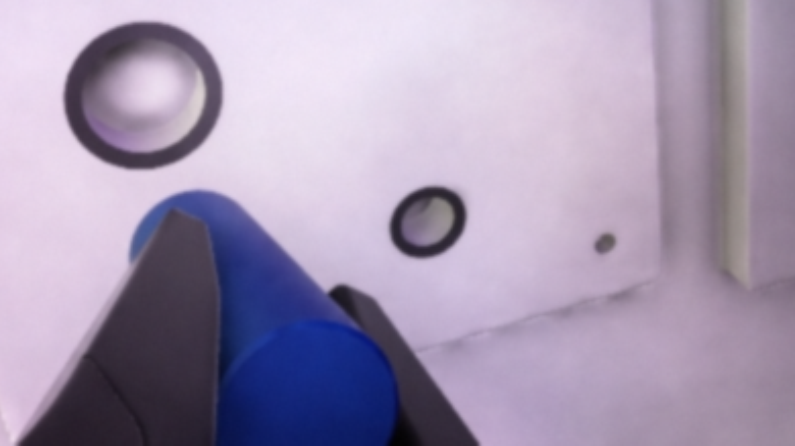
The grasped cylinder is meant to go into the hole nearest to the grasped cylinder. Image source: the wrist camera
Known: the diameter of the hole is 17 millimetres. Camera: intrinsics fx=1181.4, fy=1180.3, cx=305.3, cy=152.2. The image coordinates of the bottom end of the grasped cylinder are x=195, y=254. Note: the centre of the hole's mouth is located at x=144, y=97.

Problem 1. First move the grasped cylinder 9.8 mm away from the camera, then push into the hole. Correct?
Not yet. That move goes the wrong way. Tilt the grasped cylinder's rear end 6° left and 12° away from the camera, pivoting on its leading end. Move the grasped cylinder 9.8 mm toward the camera. Then slide it straight in.
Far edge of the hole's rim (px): x=162, y=151
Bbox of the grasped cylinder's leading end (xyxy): [128, 189, 259, 317]
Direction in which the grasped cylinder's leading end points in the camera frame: [-0.28, -0.19, 0.94]
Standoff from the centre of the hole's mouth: 28.5 mm
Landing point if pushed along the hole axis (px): x=164, y=158
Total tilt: 13°
